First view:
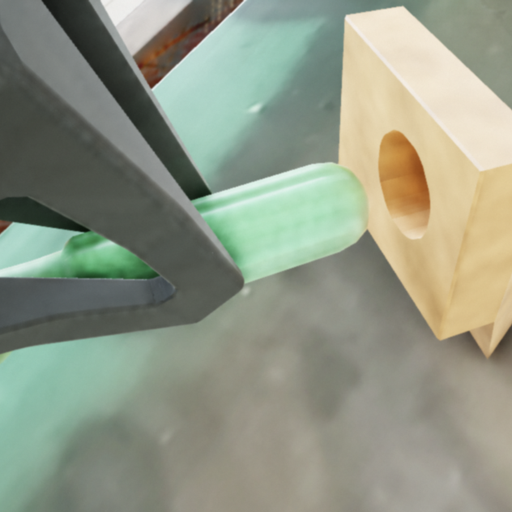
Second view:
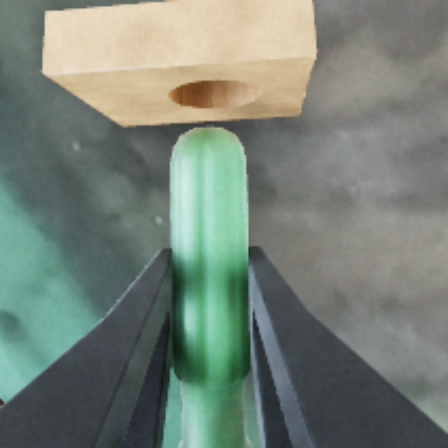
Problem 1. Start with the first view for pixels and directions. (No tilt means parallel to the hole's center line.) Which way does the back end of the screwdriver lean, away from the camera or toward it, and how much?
Away from the camera, 5.1 degrees.
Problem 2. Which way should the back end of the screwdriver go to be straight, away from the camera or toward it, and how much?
Toward the camera, 5.1 degrees.
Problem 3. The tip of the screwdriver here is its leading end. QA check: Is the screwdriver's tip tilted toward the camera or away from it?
The tip is tilted 5.1° toward the camera.
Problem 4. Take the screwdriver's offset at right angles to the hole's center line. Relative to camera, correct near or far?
Near
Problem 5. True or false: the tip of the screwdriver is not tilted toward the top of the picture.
False
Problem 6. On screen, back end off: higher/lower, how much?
Lower, 3.3°
